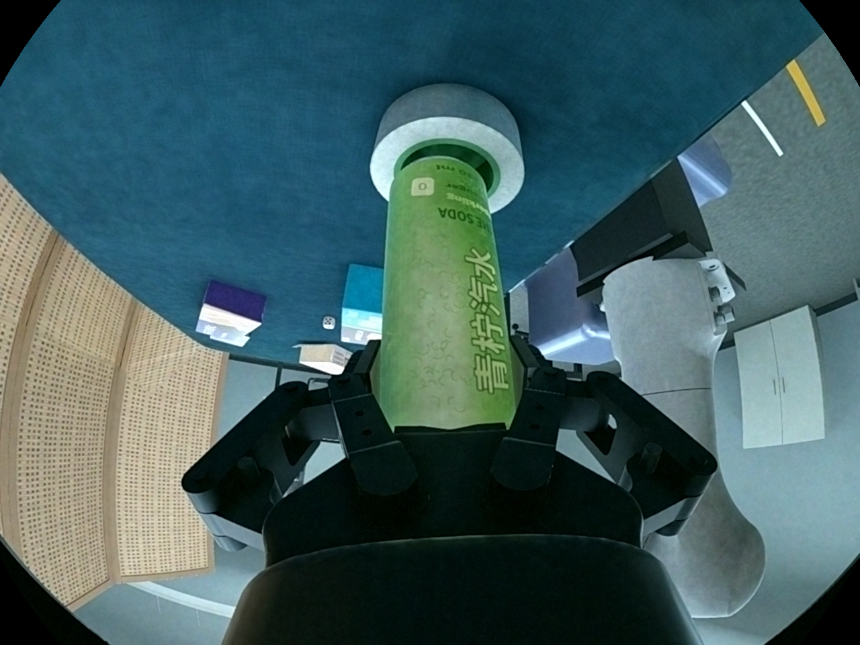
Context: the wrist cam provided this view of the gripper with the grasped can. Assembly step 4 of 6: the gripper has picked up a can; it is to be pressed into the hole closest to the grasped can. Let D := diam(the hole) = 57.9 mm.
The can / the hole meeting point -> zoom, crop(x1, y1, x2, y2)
crop(220, 120, 660, 560)
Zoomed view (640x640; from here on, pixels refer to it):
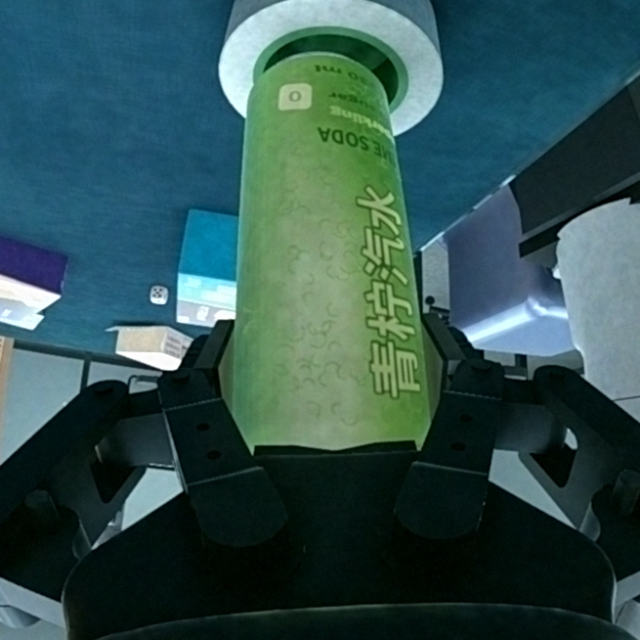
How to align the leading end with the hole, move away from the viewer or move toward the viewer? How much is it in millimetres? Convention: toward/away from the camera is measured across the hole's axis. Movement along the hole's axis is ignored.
Away, 2 mm
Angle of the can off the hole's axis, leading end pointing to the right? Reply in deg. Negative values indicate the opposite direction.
-5
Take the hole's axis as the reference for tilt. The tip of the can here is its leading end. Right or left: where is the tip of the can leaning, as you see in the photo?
left
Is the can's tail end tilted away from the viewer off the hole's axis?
No
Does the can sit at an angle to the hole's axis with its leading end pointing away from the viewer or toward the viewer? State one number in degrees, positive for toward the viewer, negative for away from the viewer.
-6
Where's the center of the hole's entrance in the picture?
(330, 83)
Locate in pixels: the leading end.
(316, 97)
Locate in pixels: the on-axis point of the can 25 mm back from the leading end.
(318, 141)
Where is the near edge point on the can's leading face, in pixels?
(318, 49)
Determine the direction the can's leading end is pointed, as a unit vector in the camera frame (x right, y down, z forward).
[-0.02, -0.91, 0.41]
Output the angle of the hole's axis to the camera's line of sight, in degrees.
47°
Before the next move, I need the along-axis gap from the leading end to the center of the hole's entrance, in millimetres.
10 mm
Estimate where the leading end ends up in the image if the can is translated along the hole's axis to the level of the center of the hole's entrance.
(317, 79)
